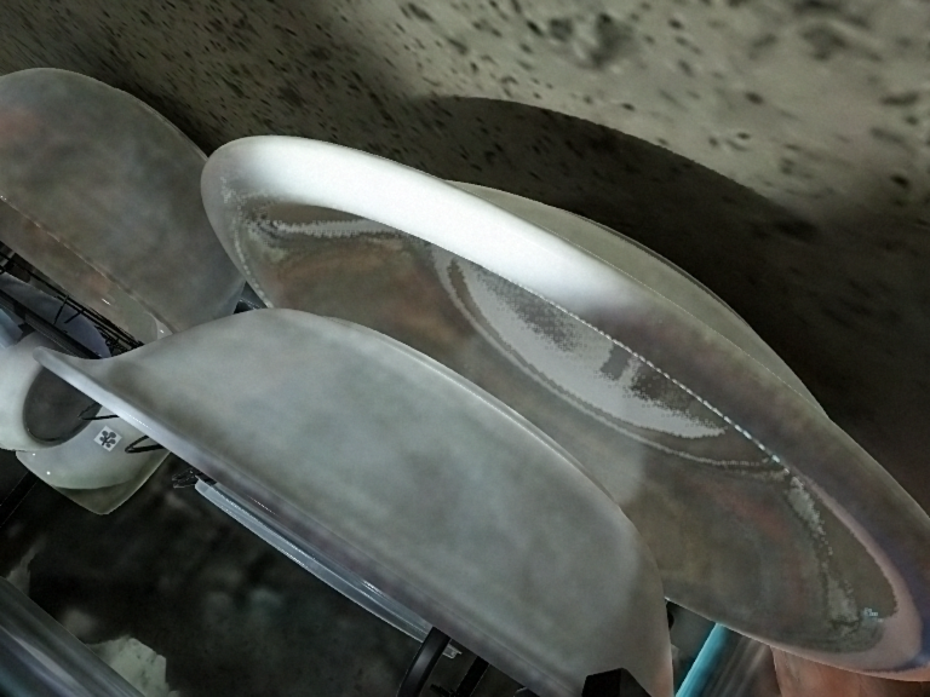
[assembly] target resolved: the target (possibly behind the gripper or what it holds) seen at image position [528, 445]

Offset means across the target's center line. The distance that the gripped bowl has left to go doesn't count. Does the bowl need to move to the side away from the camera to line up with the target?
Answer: Yes
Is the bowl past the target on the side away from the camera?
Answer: No
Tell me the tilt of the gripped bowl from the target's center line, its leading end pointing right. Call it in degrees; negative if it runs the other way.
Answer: -1
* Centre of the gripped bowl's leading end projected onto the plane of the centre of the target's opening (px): (482, 397)
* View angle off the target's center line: 77°
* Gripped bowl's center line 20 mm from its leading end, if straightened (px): (418, 492)
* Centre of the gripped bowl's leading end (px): (462, 427)
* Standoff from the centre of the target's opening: 9.6 mm
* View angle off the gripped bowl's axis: 79°
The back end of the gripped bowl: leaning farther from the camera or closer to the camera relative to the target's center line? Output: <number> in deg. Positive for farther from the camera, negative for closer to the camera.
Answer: 0
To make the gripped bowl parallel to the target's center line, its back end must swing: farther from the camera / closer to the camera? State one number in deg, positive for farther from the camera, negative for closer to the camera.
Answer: 0
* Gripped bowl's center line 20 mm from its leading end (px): (419, 493)
